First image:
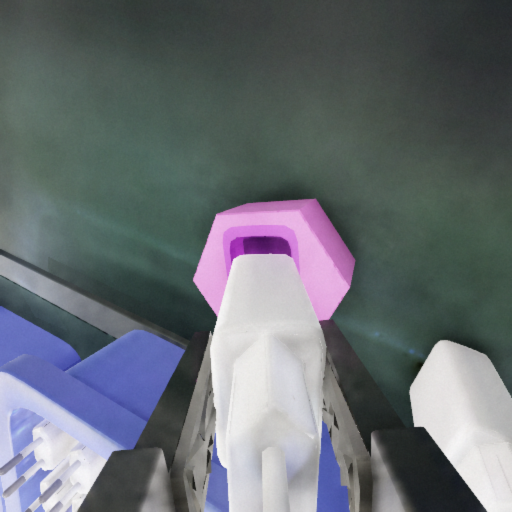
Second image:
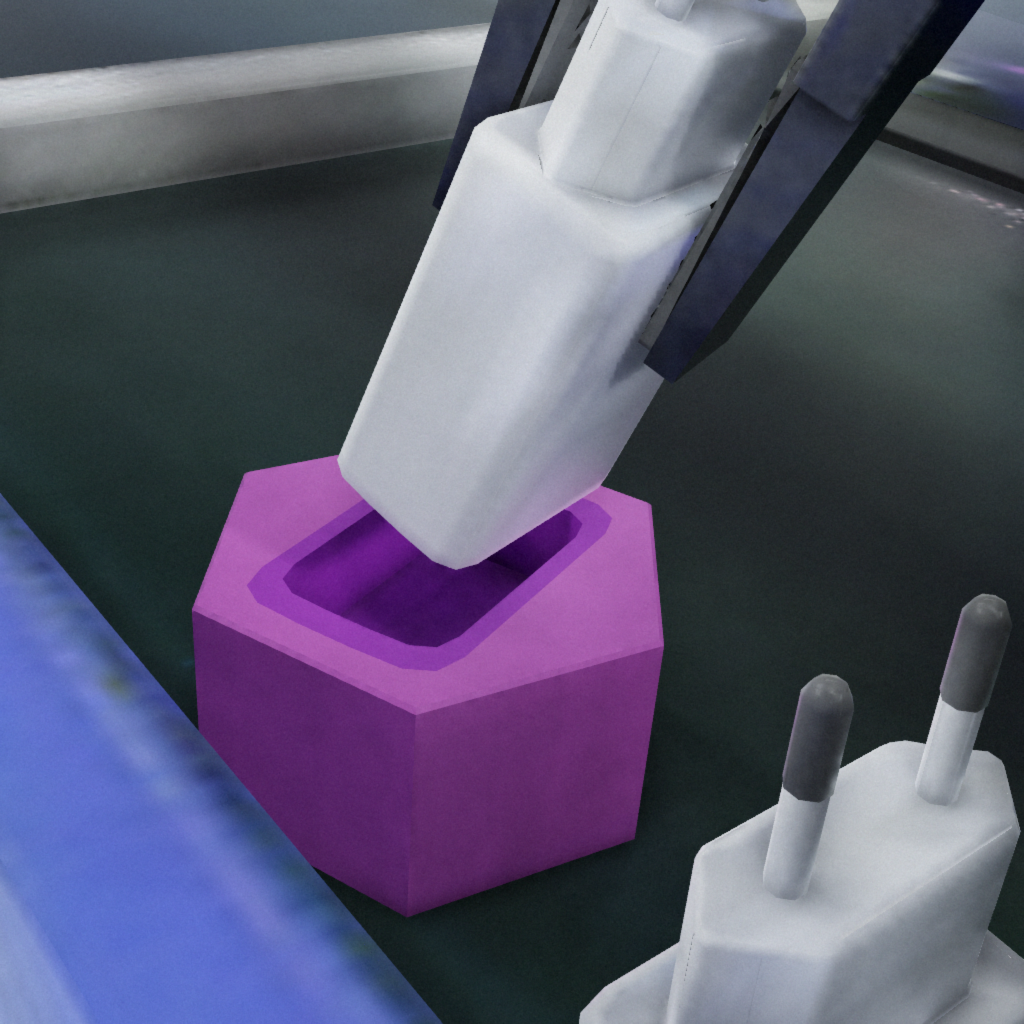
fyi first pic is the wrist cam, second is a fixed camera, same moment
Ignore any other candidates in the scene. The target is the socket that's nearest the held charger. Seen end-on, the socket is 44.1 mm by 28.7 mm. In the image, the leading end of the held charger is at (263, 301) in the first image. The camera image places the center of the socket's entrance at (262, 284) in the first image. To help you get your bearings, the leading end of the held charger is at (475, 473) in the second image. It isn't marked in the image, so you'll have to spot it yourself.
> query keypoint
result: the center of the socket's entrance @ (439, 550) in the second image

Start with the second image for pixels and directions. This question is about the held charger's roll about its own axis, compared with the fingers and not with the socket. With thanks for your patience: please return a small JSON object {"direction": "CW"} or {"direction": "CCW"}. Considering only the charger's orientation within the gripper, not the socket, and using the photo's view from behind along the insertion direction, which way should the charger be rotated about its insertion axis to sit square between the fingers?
{"direction": "CCW"}
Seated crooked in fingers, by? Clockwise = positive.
+5°
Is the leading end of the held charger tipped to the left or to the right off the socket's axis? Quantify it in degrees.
Left, 18°
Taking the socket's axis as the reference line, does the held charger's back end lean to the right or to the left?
Right
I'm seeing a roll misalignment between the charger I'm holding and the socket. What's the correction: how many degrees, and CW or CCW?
5° CCW
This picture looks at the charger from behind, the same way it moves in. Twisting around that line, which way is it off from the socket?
Clockwise.
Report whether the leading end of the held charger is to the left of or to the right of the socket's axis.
Right
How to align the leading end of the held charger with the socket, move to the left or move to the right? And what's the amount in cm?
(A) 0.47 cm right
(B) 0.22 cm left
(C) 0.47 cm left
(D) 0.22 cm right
C
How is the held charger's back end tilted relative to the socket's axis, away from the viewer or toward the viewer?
Toward
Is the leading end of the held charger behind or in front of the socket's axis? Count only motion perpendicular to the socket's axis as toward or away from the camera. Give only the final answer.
In front
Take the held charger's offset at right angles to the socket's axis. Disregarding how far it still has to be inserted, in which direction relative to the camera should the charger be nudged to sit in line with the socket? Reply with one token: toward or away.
away
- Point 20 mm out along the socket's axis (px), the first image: (245, 303)
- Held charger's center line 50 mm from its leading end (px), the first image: (267, 392)
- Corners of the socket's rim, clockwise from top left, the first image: (227, 236), (290, 235), (296, 330), (239, 324)
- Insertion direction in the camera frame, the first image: [0.36, -0.29, 0.89]
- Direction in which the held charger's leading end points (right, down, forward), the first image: [0.00, -0.28, 0.96]
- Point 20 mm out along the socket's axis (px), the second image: (444, 431)
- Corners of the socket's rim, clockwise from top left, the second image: (266, 583), (442, 462), (595, 519), (434, 658)
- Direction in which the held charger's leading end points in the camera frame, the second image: [-0.37, 0.67, 0.64]
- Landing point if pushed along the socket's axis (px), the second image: (470, 566)
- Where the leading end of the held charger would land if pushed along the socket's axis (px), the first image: (275, 286)
